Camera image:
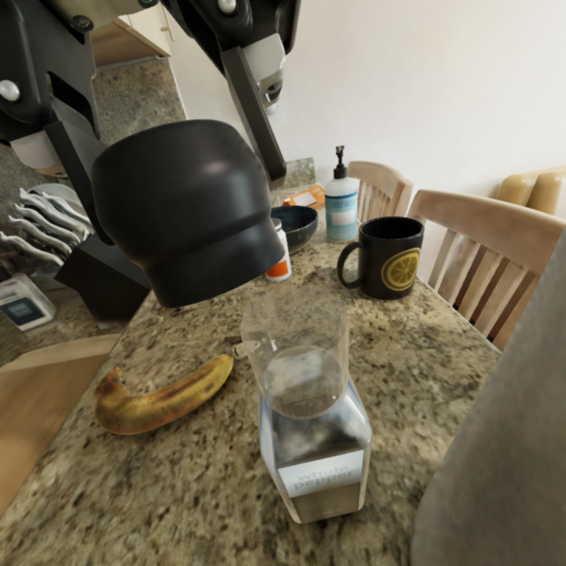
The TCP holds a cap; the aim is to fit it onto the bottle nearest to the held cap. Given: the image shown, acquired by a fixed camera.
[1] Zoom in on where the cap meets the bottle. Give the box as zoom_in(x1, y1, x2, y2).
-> zoom_in(80, 90, 410, 420)
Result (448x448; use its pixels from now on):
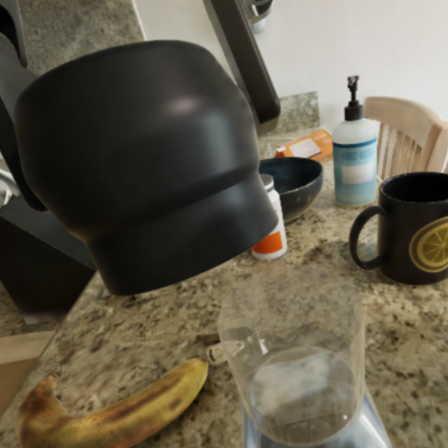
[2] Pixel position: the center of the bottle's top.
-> [288, 305]
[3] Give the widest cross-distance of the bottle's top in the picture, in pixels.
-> 145 px
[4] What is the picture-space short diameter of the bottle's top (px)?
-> 98 px
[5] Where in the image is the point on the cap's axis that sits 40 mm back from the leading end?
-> [124, 94]
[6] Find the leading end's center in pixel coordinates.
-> [196, 249]
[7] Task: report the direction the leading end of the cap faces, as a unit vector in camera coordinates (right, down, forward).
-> [0.33, 0.88, 0.33]
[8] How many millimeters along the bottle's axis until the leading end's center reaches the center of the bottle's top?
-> 22.4 mm
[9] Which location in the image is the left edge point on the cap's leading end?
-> [112, 282]
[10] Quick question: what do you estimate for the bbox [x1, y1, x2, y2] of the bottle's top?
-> [218, 264, 362, 364]
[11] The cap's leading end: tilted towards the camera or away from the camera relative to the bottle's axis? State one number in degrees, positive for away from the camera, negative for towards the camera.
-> -15
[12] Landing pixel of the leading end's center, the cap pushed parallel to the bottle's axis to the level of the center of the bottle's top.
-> [217, 309]
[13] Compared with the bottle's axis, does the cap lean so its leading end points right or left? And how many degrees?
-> right, 8°
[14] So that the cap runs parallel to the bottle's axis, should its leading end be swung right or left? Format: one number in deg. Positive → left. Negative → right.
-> +8
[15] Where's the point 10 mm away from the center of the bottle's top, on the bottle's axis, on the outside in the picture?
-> [283, 279]
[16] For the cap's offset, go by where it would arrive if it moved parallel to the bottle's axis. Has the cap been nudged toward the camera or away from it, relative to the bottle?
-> Away from it
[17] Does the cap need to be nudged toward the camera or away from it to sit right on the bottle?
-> Toward it
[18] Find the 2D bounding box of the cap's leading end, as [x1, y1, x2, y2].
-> [108, 215, 279, 297]
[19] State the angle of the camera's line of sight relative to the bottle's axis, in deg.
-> 48°
